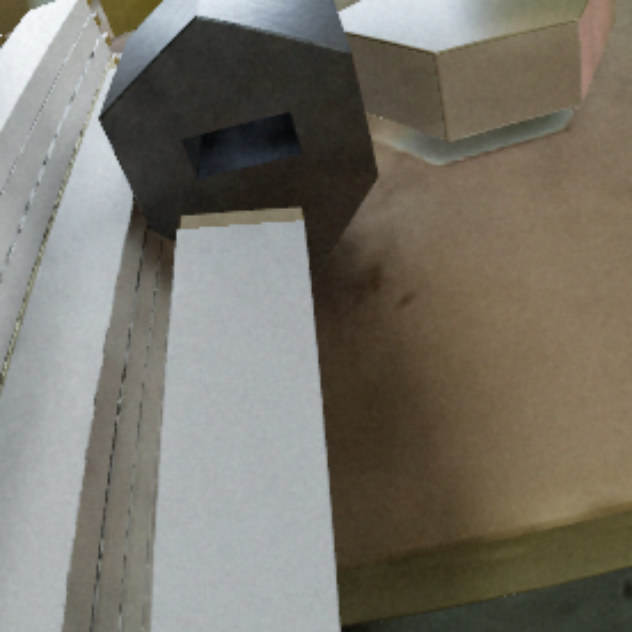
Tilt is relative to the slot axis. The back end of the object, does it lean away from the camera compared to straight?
Yes

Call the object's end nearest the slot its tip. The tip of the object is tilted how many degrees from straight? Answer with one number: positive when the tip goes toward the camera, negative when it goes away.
+4°

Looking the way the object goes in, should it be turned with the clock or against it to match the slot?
Against it
